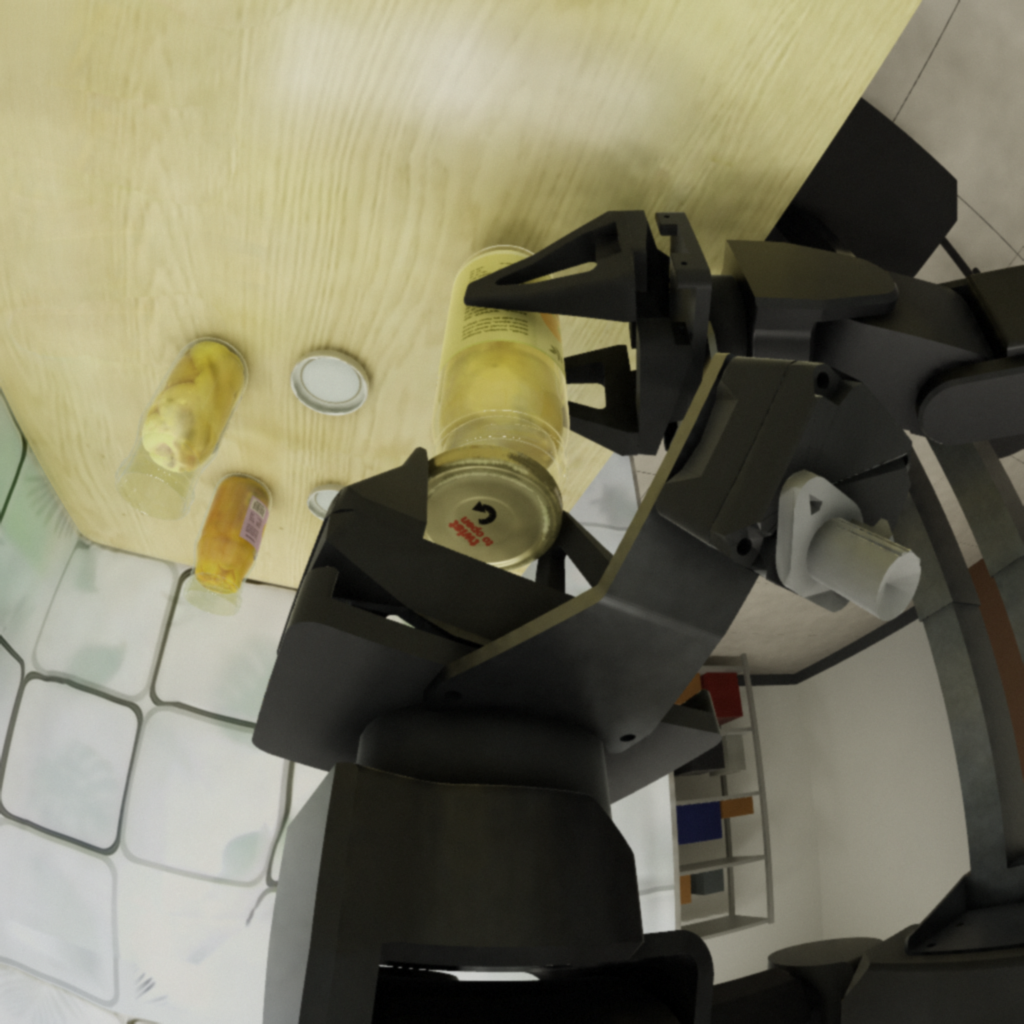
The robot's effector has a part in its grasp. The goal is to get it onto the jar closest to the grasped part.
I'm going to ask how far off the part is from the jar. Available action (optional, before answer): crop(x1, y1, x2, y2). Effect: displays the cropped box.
crop(330, 380, 650, 700)
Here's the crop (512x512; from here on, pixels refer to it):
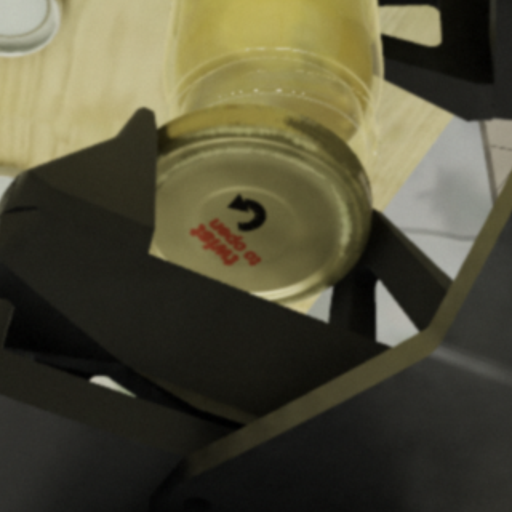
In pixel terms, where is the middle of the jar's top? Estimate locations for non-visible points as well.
(270, 162)
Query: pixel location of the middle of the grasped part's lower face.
(246, 204)
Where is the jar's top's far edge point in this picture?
(267, 222)
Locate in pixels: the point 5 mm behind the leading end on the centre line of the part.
(245, 219)
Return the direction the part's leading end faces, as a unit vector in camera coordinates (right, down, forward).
[0.01, -0.68, 0.74]
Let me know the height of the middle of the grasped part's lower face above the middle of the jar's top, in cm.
1.21
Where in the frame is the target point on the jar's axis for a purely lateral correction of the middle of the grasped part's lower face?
(269, 204)
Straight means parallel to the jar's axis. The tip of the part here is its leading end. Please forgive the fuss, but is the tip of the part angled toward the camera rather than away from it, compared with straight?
No
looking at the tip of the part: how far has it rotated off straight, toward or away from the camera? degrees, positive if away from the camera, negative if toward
+13°
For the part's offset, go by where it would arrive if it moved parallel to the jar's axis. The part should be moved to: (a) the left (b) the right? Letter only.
b
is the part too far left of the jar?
yes
